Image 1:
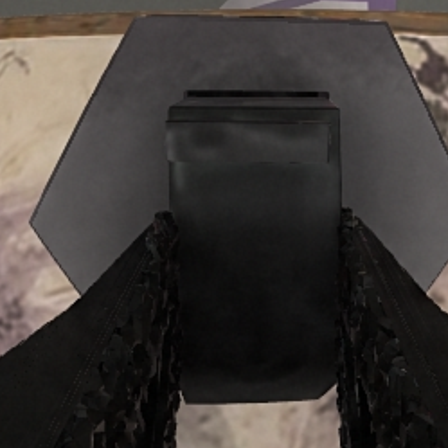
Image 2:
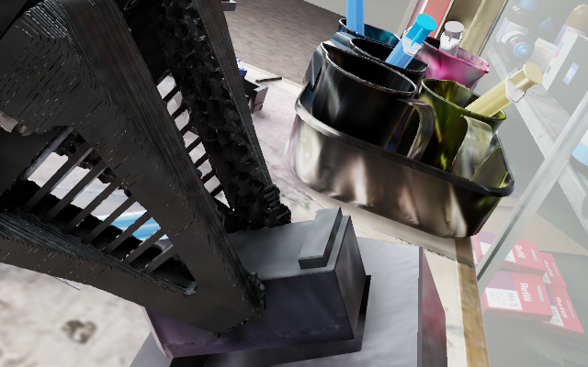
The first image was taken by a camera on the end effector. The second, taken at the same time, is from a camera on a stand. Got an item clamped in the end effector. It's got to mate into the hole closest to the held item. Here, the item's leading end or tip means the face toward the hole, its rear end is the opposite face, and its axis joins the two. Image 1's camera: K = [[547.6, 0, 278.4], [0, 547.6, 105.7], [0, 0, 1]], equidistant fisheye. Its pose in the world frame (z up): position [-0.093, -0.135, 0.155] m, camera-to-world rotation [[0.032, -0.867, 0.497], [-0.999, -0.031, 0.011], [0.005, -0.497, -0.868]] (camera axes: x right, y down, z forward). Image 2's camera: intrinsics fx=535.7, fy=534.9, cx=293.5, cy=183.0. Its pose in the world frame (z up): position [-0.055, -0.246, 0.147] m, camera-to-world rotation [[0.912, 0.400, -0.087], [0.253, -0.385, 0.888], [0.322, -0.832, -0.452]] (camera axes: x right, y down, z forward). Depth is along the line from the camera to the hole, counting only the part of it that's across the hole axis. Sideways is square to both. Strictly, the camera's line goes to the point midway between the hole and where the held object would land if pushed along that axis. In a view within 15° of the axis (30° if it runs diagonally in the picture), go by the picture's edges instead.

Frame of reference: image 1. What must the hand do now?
Swing the item's rear end 4 degrees right and 6 degrees away from the camera, pivoting on its leading end. Then push it straight in.
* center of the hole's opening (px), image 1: (259,228)
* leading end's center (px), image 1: (260,236)
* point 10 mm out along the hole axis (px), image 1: (262,248)
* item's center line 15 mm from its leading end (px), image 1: (259,263)
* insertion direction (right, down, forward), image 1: [-0.10, -0.18, 0.98]
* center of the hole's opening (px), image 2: (266,326)
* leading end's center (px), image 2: (260,315)
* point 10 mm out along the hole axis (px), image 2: (252,299)
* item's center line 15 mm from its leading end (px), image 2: (244,270)
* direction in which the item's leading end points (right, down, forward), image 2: [0.27, 0.90, 0.34]
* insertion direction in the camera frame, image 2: [0.36, 0.84, 0.39]
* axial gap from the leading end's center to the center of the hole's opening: 4 mm
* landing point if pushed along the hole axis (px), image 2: (266,326)
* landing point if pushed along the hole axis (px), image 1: (259,228)
